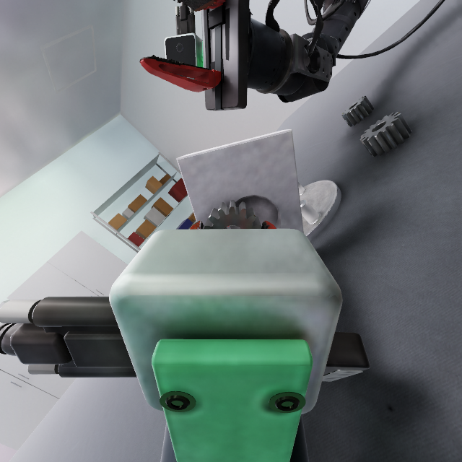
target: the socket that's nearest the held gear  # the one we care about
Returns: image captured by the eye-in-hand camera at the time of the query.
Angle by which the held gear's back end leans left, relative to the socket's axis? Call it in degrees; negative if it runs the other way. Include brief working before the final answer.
Leading end at (233, 225)
10 mm back along its center line: (232, 229)
If it were straight, that would be at (232, 230)
The difference has a component of 0.3 px right
At about 1.3 px/mm, that's 0.3 / 1.3 = 0.2 mm
Its back end leans asin(0.2 / 10) = 1° that way, so its leading end points left
Final answer: -1
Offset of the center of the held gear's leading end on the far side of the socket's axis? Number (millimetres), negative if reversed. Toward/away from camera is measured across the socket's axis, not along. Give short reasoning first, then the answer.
Leading end at (233, 225), socket at (253, 222)
Gap along the axis ≈ 4.3 mm
Pushed straight in, it lands at (233, 223)
Its miss has a component of 1.1 px away from the camera
Scale that way ≈ 1.12 px/mm
Offset = 1.1 / 1.12 = 1.0 mm
Final answer: +1.0
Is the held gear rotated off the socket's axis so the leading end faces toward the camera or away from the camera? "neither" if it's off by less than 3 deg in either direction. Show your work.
If it were straight, the held gear would be seen about 23° from end-on
It's seen about 17° from end-on
Its back end leans 23 - 17 = 6° toward the camera, so its leading end points away from the camera
Final answer: Away
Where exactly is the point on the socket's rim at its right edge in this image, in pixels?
(281, 221)
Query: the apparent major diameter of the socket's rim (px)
55 px
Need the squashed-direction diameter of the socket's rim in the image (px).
51 px
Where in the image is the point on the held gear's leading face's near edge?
(232, 199)
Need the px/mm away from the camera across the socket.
1.1
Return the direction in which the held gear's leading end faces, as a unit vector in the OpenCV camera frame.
[0.03, -0.31, 0.95]
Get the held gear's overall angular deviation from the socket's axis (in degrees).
6 deg
